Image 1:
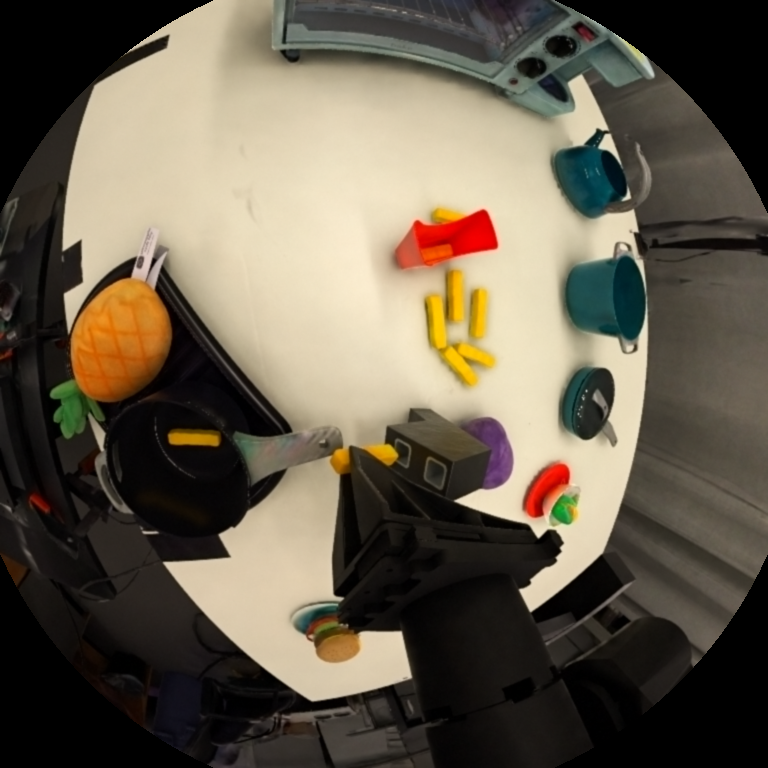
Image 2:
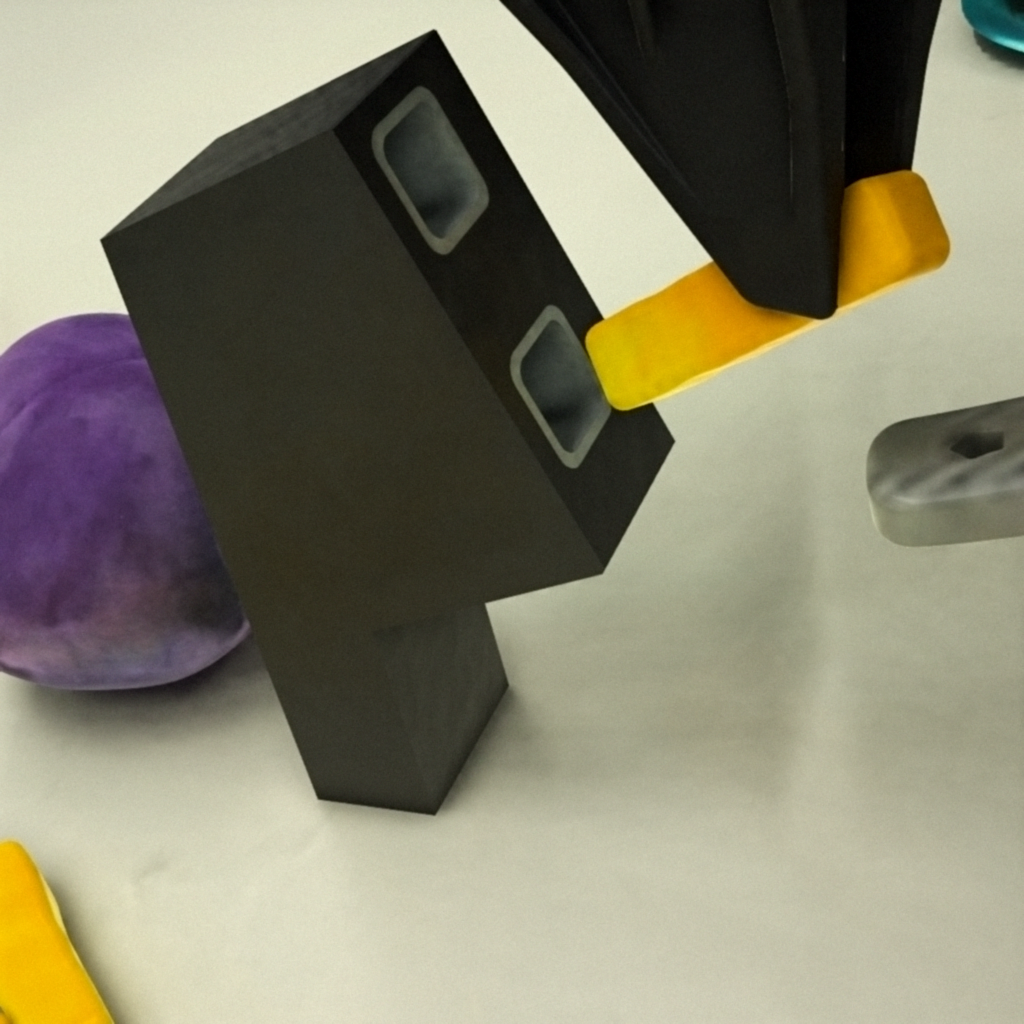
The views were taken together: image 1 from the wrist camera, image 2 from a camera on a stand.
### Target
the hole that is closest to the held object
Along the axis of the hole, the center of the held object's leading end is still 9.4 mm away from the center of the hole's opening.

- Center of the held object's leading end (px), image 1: (392, 454)
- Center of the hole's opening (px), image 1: (401, 453)
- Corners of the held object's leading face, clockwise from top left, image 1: (391, 444), (400, 455), (392, 464), (384, 453)
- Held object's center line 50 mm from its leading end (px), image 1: (339, 462)
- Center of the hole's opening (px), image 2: (562, 386)
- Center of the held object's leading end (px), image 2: (615, 369)
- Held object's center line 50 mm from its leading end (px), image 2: (899, 223)
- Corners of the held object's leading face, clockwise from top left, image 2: (574, 338), (624, 325), (654, 399), (605, 415)
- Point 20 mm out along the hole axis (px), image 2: (681, 346)
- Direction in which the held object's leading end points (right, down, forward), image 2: [-0.62, 0.28, 0.73]
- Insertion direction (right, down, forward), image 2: [-0.78, 0.22, 0.58]
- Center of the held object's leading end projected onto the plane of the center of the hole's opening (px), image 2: (560, 387)
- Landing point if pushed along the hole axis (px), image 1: (402, 452)
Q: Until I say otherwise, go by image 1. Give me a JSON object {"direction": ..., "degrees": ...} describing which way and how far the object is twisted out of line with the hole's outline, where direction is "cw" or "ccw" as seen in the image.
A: {"direction": "cw", "degrees": 25}
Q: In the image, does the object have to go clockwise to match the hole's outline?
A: No.
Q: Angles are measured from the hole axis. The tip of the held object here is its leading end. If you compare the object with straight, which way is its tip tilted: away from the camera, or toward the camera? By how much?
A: Away from the camera, 13 degrees
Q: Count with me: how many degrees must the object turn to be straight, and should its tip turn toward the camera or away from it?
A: 13 degrees, toward the camera.
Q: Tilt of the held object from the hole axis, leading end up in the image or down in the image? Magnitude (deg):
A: Down, 1°
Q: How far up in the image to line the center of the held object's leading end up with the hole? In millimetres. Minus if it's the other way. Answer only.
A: -0.4
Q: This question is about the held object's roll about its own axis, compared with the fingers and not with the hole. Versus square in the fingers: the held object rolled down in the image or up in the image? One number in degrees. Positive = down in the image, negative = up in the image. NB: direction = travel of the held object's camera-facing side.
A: 5
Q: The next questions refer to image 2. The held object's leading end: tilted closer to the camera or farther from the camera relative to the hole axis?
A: Farther
